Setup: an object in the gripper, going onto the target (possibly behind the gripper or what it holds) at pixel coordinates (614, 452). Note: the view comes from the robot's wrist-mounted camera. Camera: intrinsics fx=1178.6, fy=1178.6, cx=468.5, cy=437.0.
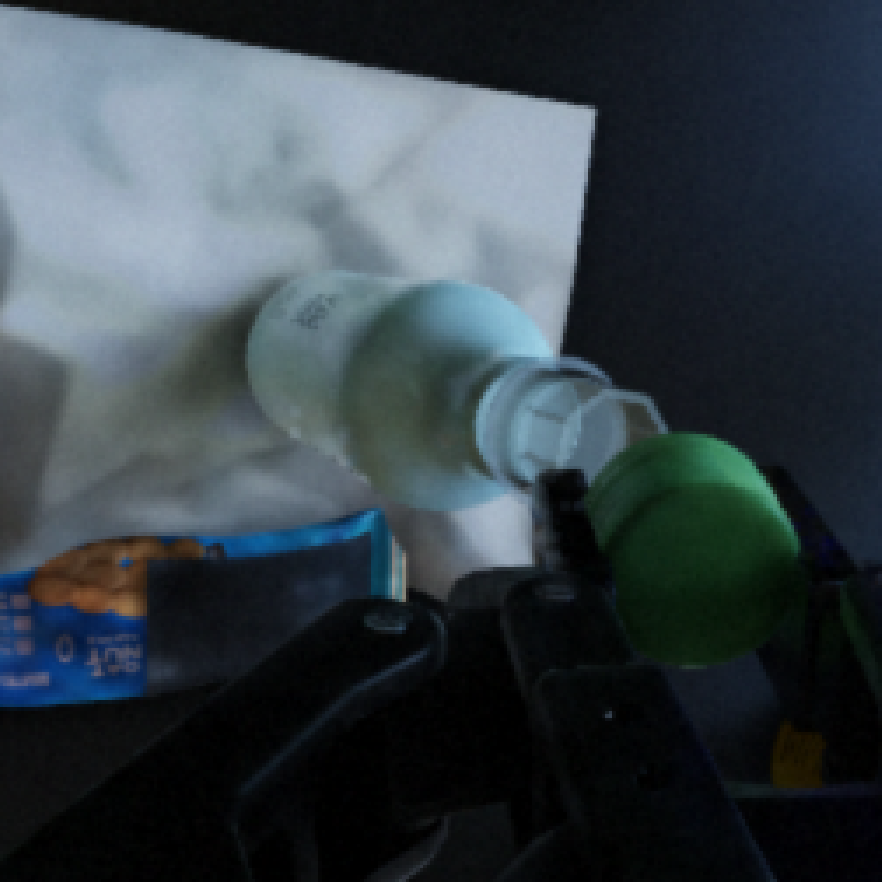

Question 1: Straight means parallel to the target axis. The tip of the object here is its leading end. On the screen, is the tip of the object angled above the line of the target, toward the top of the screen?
Yes
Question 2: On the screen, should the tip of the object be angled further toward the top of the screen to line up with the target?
No
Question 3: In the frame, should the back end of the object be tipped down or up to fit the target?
up
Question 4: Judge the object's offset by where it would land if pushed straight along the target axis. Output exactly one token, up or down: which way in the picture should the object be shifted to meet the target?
up
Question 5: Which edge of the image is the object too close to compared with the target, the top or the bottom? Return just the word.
bottom
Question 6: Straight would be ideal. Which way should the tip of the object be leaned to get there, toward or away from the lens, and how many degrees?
Toward the lens, 17°
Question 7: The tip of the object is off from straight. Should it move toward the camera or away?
toward
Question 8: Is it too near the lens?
Yes
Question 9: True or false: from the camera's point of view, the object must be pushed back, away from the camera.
True
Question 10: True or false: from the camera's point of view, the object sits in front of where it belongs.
True
